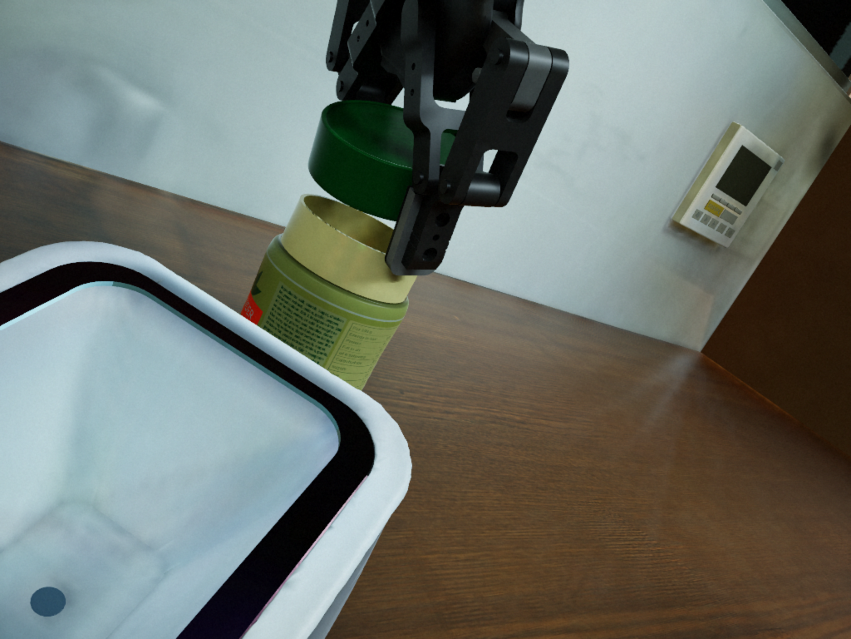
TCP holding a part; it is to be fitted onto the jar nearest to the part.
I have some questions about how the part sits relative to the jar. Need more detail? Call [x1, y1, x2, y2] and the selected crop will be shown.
[190, 100, 430, 340]
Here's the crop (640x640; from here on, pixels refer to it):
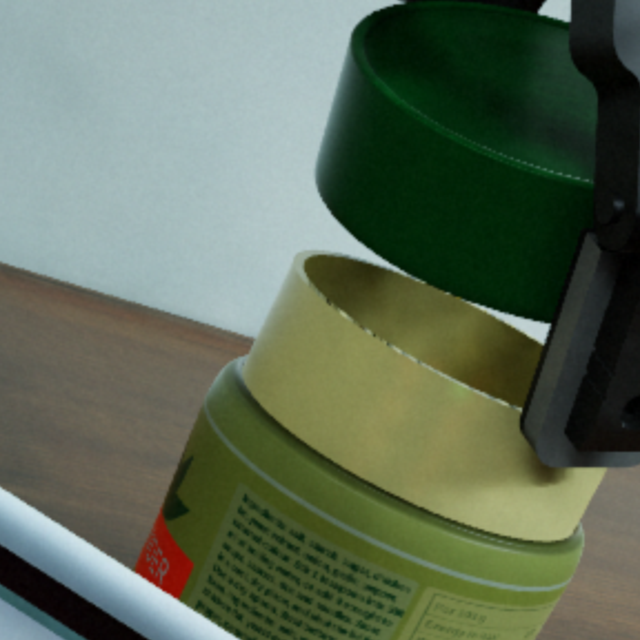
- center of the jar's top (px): (465,339)
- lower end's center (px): (523,220)
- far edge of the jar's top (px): (481,307)
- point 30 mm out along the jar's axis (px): (547,176)
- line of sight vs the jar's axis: 78 degrees
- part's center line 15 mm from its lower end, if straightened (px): (565,136)
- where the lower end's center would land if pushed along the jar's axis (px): (463,339)
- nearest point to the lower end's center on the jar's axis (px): (525,220)
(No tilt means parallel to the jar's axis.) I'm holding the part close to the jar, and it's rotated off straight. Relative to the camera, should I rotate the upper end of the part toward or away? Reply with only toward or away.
away
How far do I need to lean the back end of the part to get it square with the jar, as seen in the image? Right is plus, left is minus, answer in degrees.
9°
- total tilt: 18 degrees
